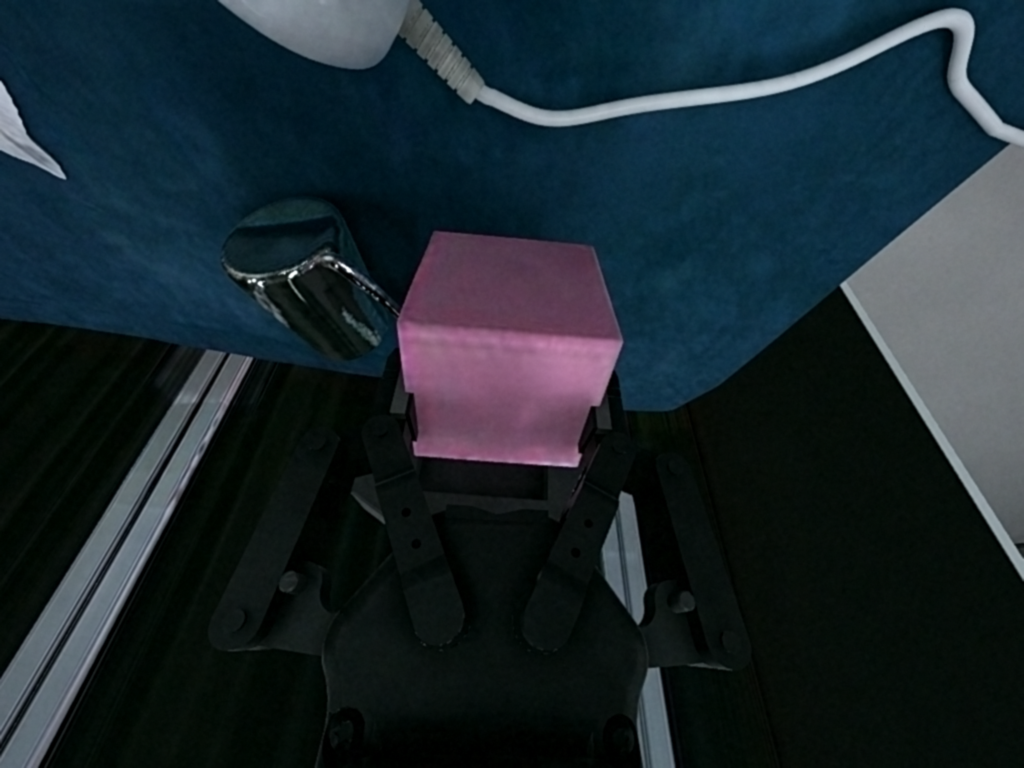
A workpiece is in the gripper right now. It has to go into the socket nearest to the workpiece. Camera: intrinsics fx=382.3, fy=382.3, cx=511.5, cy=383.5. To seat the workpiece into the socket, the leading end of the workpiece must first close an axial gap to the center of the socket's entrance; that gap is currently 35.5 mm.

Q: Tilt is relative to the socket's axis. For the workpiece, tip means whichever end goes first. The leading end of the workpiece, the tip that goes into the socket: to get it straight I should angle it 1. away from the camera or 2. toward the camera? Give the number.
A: 1
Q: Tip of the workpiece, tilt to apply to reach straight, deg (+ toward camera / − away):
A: -13°
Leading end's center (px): (499, 403)
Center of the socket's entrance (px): (486, 435)
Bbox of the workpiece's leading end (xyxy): [414, 353, 577, 467]
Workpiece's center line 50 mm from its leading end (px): (509, 319)
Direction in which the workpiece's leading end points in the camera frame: [-0.10, 0.72, 0.69]
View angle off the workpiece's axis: 43°
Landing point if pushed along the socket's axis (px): (495, 435)
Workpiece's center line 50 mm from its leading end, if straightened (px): (508, 337)
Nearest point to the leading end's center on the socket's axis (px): (488, 403)
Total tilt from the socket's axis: 13°
